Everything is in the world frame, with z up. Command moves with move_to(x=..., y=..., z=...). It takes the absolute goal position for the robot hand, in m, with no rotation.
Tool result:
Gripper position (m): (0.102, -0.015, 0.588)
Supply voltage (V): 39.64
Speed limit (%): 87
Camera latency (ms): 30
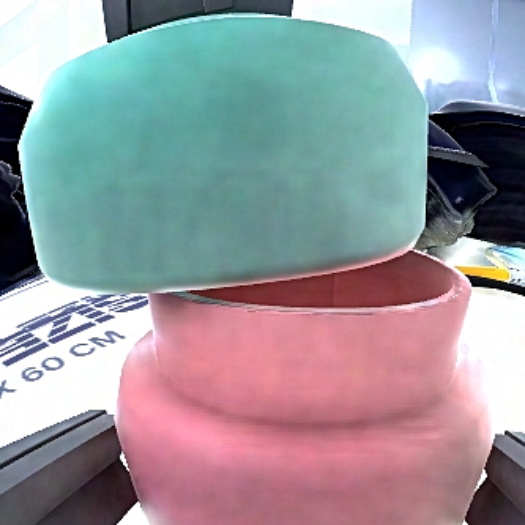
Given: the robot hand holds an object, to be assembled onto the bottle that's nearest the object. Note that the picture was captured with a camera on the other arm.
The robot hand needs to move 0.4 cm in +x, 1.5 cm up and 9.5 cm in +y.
move_to(x=0.106, y=0.080, z=0.603)

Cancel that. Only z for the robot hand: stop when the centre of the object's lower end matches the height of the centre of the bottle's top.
move_to(x=0.102, y=-0.015, z=0.584)
